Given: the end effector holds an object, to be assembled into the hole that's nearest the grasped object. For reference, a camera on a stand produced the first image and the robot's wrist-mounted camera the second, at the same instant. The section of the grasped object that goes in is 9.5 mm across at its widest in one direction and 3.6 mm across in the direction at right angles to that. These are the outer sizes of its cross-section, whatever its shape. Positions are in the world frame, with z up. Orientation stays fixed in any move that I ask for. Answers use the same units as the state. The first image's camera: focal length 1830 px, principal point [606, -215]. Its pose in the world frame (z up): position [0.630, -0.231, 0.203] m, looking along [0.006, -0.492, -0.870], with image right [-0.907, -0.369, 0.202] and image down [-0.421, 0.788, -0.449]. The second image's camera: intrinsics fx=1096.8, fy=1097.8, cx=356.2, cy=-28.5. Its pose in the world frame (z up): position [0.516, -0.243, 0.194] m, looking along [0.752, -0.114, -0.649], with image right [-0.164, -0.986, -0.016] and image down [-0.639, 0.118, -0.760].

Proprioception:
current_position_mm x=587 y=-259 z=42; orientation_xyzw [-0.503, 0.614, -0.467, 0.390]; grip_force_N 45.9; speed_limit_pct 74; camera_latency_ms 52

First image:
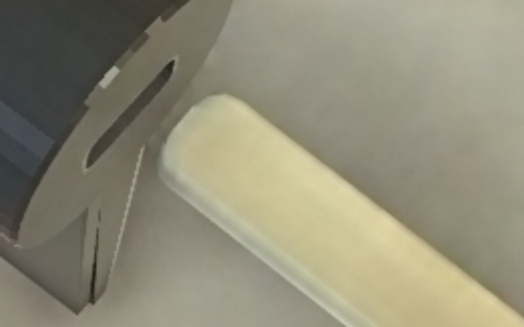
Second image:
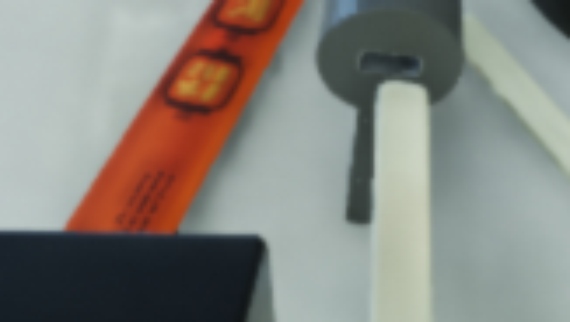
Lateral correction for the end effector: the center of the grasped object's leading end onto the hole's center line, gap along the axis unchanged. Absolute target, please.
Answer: x=587 y=-257 z=44

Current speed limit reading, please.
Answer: 74%
